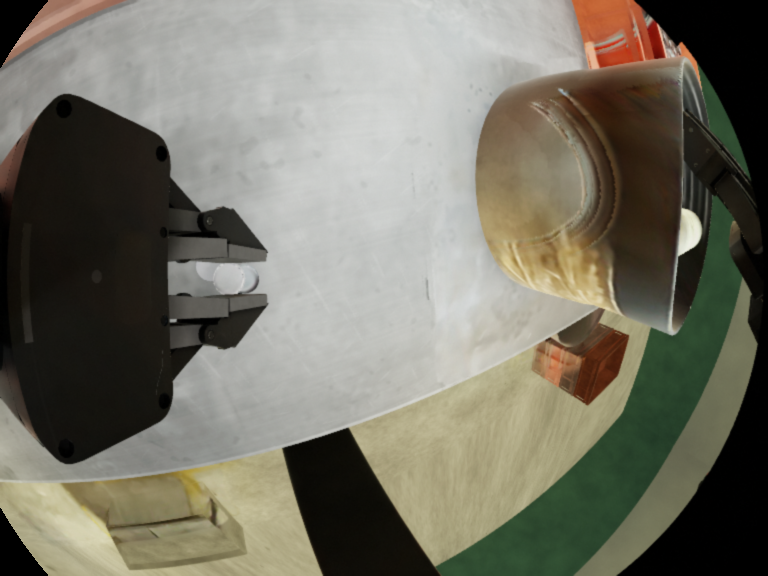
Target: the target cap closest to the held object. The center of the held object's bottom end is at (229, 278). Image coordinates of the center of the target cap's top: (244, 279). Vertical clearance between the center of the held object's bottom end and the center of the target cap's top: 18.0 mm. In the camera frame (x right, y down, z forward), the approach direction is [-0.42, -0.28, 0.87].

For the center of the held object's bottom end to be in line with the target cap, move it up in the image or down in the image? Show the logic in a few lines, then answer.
Leading end at (229, 278), target cap at (244, 279)
Gap along the axis ≈ 18.0 mm
Pushed straight on, it lands at (231, 271)
Its miss has a component of 9.6 px up in the image
Scale that way ≈ 1.53 px/mm
Offset = 9.6 / 1.53 = 6.3 mm
=> down

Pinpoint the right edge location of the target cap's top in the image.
(259, 277)

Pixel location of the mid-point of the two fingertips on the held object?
(245, 278)

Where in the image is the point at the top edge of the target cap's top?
(242, 264)

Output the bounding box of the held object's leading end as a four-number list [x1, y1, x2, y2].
[214, 262, 245, 295]

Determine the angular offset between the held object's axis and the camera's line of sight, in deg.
13°
